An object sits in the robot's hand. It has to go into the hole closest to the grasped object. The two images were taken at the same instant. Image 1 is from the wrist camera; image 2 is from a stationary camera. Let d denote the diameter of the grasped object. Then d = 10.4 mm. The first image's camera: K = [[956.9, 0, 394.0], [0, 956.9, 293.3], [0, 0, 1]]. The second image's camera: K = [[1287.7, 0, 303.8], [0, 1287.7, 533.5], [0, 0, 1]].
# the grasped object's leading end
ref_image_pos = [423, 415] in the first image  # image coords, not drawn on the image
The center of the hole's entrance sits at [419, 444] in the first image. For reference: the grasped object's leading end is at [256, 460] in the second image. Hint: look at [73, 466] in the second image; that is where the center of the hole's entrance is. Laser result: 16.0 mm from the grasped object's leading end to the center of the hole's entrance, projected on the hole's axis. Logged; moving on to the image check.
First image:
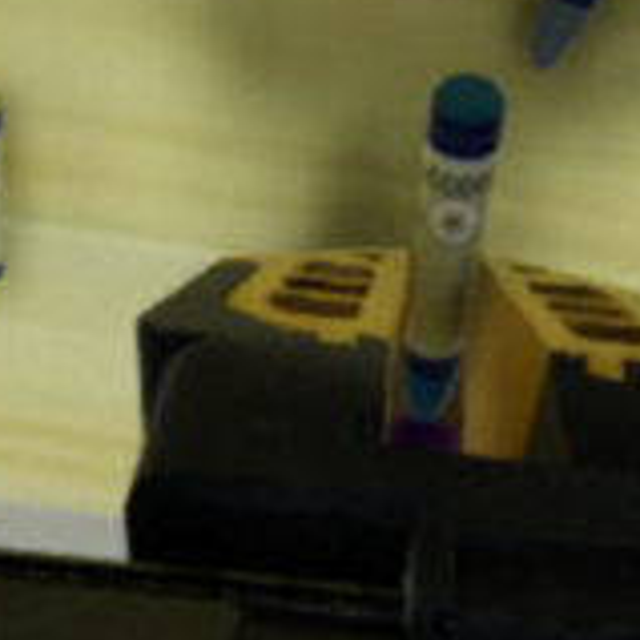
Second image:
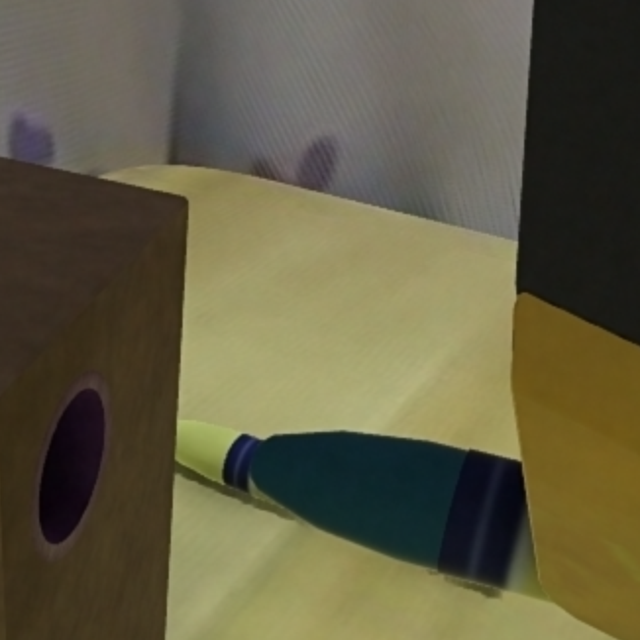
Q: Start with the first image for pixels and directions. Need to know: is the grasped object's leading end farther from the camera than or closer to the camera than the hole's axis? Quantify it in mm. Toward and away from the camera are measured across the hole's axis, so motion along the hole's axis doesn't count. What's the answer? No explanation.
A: 4.8 mm closer
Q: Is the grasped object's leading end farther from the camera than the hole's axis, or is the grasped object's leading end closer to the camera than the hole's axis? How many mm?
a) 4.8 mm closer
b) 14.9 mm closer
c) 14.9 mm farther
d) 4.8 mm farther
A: a
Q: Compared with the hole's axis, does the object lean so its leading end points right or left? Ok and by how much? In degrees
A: 1 deg left
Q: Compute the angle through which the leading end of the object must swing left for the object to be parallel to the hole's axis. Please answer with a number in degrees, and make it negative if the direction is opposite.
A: -1
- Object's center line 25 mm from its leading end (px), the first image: [436, 326]
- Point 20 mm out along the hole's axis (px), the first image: [425, 382]
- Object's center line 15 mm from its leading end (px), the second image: [431, 505]
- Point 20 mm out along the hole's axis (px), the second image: [294, 522]
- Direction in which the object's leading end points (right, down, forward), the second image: [-0.95, -0.25, 0.18]
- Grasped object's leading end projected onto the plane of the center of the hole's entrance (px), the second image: [76, 416]
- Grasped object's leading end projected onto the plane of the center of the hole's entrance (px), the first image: [417, 463]
